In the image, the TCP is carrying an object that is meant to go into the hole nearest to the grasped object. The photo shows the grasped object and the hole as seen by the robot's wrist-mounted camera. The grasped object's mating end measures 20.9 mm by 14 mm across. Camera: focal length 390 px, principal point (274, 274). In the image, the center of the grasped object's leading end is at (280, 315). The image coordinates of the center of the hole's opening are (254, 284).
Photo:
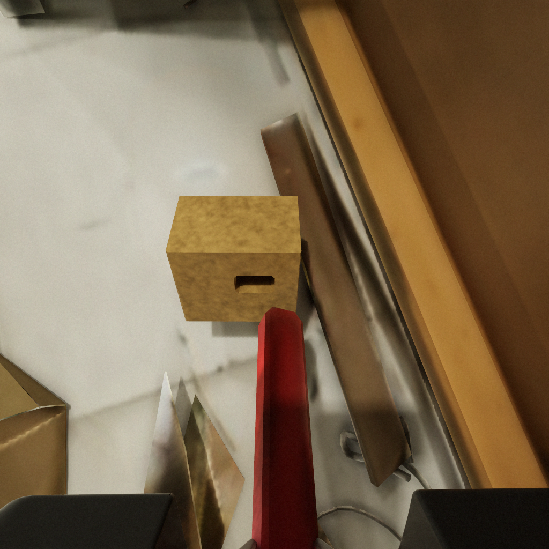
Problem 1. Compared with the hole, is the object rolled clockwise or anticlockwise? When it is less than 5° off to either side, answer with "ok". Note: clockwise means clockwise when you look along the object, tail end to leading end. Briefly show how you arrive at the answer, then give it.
Across its leading end, its midline runs from (267, 311) to (293, 318)
Matched to the hole, that would run from (266, 315) to (294, 315)
So it's rolled about 20° clockwise
So: Clockwise
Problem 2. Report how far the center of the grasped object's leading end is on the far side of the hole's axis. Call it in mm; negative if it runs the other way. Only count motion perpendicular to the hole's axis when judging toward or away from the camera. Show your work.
Leading end at (280, 315), hole at (254, 284)
Gap along the axis ≈ 16.1 mm
Pushed straight in, it lands at (280, 291)
Its miss has a component of 6.4 px further from the camera
Scale that way ≈ 1.15 px/mm
Offset = 6.4 / 1.15 = 5.6 mm
So: +5.6
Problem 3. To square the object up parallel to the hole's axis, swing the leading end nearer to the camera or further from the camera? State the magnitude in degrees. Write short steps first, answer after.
Leading end at (280, 315)
50 mm back along its center line: (281, 403)
If it were straight, that would be at (282, 407)
The difference has a component of 4.3 px nearer to the camera
At about 0.93 px/mm, that's 4.3 / 0.93 = 4.6 mm
Its tail end leans asin(4.6 / 50) = 5° that way, so its leading end points further from the camera
So: 5° nearer
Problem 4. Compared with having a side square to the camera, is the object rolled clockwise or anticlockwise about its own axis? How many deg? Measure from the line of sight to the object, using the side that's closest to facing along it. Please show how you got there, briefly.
Across its leading end, its midline runs from (267, 311) to (293, 318)
Square to the camera, that would run from (266, 315) to (294, 315)
So it's rolled about 22° clockwise
So: 22° clockwise
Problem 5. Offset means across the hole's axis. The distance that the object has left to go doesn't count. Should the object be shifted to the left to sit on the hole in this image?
Yes
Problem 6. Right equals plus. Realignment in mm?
-14.0 mm
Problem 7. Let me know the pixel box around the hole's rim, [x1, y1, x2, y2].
[233, 275, 274, 293]
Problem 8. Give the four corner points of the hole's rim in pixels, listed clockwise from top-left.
(233, 275), (274, 275), (274, 293), (235, 293)
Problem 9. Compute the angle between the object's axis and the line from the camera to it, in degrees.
49
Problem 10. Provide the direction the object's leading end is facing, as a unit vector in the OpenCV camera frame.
[0.00, -0.69, 0.72]
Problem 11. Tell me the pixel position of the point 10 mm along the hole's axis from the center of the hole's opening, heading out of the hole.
(254, 299)
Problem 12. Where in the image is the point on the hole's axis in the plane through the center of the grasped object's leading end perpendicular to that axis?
(253, 308)
